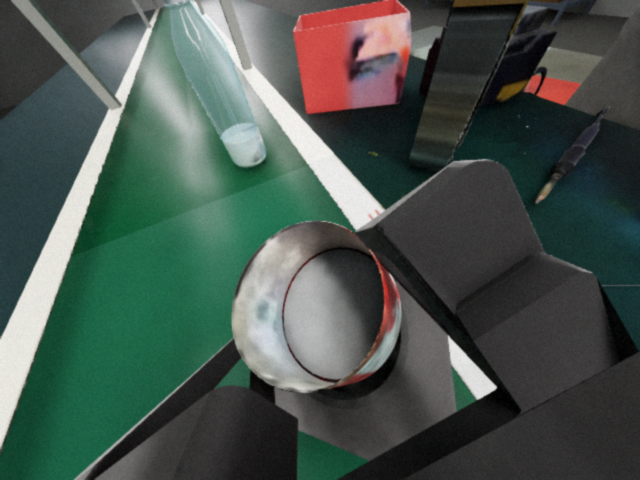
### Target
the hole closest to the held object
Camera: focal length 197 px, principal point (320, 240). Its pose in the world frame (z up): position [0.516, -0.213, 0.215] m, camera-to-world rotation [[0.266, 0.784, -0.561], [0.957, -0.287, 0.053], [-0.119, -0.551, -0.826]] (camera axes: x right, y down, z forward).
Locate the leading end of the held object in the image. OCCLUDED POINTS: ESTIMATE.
(333, 305)

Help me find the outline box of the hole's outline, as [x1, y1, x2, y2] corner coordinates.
[285, 267, 400, 399]

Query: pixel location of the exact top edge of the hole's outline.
(350, 266)

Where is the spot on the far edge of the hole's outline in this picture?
(288, 307)

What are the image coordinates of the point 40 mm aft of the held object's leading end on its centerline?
(295, 290)

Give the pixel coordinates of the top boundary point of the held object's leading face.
(348, 246)

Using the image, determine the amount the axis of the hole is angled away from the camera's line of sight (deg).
22°

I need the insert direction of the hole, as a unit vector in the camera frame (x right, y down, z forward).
[0.43, 0.42, 0.80]

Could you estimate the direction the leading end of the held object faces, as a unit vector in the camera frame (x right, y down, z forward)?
[0.52, 0.43, 0.74]

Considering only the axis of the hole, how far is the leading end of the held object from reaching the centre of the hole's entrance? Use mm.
16.2 mm

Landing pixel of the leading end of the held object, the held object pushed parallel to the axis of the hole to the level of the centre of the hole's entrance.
(341, 309)

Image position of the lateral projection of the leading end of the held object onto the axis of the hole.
(326, 322)

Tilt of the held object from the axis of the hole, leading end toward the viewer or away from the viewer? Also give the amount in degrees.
toward, 6°

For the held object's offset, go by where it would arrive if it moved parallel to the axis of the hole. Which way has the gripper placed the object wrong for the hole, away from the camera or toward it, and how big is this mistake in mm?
Toward the camera, 1.4 mm.

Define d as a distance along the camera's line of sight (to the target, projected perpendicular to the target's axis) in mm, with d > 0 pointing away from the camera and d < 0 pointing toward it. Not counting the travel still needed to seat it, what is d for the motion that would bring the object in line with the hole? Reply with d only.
1.4

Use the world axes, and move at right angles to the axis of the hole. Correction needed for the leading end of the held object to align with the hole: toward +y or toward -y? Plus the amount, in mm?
-y, 7.1 mm

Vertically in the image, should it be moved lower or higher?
Lower

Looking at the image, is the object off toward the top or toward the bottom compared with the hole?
It's off toward the top of the image.

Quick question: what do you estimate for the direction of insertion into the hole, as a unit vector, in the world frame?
[0.00, 0.33, -0.94]

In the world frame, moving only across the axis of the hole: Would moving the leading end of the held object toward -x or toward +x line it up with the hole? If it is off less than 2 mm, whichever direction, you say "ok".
+x

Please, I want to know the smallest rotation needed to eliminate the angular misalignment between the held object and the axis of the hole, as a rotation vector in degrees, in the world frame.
[-5, 3, 1]

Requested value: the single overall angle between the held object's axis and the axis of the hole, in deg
6°
